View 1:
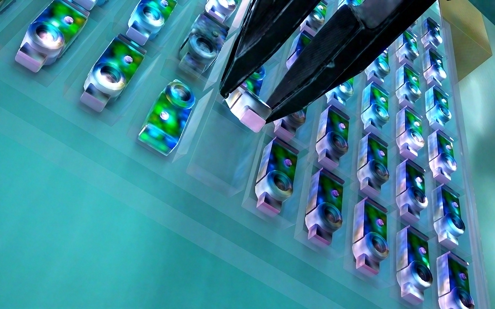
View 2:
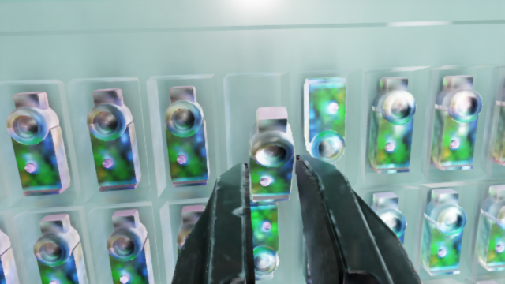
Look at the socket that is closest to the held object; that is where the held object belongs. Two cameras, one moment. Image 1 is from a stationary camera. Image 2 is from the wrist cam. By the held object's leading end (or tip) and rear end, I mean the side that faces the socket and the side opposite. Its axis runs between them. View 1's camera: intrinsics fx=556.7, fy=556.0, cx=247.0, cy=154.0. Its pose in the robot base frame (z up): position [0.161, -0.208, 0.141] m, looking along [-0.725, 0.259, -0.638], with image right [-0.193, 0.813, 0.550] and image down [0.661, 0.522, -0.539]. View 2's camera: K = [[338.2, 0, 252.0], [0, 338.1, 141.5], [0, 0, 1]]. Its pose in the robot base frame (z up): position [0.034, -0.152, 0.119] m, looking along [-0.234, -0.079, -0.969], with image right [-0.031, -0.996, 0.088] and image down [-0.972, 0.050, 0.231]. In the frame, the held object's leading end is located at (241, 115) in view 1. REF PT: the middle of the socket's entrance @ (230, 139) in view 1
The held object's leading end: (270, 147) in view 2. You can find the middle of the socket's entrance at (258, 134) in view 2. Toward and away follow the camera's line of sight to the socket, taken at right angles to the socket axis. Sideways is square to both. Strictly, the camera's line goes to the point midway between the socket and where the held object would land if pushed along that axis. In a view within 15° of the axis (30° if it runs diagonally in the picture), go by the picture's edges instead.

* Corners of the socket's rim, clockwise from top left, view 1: (218, 91), (263, 120), (243, 193), (190, 160)
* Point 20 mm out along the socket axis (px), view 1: (260, 107)
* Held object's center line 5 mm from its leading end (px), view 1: (249, 104)
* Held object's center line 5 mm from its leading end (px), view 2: (271, 160)
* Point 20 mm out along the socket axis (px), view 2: (266, 150)
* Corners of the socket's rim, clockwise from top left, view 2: (222, 73), (290, 70), (290, 190), (228, 194)
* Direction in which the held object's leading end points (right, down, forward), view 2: [-0.04, -0.70, 0.71]
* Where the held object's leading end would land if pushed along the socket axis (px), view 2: (265, 140)
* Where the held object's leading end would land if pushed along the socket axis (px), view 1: (226, 132)

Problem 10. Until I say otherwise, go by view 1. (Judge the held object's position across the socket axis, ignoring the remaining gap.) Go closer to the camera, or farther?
Closer.

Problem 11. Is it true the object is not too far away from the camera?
No

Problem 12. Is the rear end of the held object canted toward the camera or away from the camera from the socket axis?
Away

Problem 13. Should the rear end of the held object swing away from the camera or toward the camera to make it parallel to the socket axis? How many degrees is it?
Toward, 31°

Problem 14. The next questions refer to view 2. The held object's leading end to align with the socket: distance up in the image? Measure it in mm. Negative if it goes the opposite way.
1.9

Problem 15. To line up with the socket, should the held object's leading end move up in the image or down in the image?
Up
